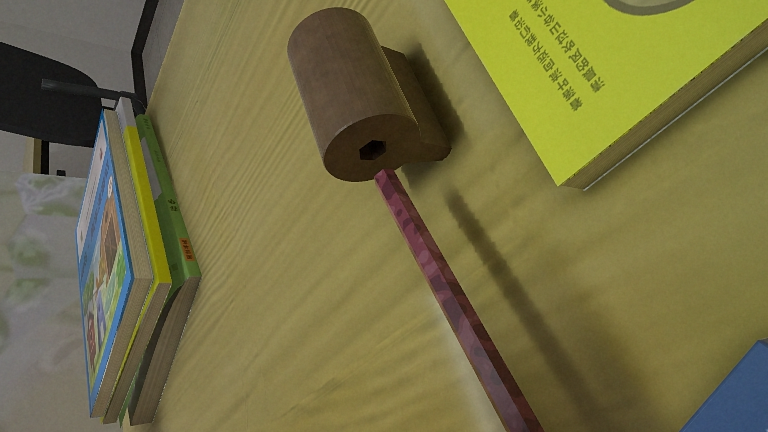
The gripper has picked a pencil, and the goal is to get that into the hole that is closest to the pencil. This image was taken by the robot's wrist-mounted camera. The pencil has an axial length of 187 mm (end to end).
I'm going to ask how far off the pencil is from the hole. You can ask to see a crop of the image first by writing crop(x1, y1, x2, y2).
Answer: crop(290, 110, 460, 280)
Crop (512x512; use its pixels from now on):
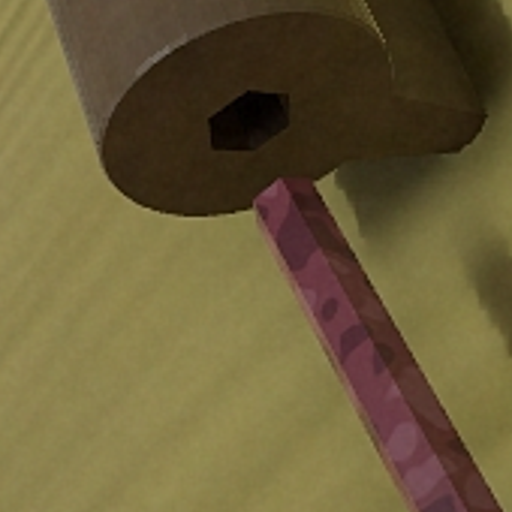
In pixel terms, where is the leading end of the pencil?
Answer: (283, 202)
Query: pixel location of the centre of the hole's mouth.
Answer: (250, 122)
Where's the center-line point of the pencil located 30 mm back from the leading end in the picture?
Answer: (411, 432)
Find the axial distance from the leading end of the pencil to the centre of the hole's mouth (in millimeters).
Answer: 8.8 mm
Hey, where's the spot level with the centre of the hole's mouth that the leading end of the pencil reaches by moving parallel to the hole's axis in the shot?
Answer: (256, 134)
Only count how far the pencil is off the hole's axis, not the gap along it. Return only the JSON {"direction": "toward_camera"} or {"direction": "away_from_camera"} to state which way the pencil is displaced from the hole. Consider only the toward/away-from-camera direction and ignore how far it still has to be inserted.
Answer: {"direction": "away_from_camera"}
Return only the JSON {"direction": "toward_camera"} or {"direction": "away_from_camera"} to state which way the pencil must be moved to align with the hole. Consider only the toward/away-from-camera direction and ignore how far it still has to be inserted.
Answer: {"direction": "toward_camera"}
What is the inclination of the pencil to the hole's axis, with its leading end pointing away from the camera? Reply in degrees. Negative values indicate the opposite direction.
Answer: 7.2
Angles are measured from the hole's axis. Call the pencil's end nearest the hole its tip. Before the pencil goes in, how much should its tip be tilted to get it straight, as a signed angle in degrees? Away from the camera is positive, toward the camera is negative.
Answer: -7.2°
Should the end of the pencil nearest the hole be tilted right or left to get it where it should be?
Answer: right
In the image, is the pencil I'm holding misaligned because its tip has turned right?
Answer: No
